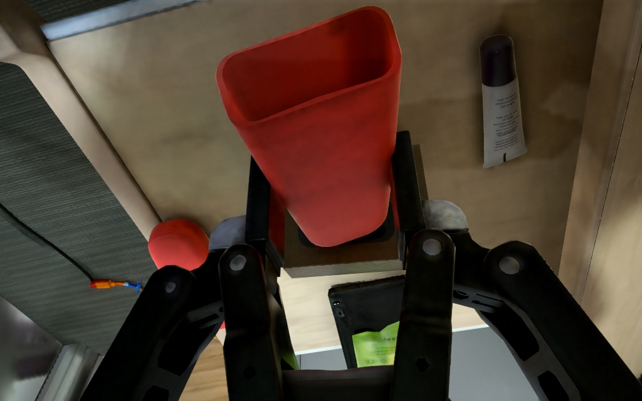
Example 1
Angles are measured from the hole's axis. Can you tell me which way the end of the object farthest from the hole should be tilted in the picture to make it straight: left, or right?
Right
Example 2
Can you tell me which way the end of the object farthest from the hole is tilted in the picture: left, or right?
Left
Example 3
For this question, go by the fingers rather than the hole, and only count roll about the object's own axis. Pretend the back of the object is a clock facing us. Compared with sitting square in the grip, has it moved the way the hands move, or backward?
It has moved backward, 16°.
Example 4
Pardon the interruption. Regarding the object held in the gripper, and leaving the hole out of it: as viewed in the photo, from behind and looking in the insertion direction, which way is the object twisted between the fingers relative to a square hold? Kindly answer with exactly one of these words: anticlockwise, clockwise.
anticlockwise
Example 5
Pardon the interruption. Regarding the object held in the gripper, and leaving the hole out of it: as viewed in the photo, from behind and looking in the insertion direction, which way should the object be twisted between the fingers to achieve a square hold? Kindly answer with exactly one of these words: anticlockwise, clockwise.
clockwise
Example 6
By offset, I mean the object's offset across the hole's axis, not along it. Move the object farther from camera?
Yes
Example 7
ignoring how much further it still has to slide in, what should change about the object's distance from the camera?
make it farther
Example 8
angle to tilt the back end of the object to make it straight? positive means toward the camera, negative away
+3°
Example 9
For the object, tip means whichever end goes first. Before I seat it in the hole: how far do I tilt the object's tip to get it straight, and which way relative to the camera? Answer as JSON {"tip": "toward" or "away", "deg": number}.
{"tip": "away", "deg": 3}
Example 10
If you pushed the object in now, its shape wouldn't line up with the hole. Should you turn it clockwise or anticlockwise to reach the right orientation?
Turn it clockwise.
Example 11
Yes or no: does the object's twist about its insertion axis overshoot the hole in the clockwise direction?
No
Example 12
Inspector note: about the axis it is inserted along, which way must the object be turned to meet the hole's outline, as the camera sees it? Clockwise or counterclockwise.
clockwise
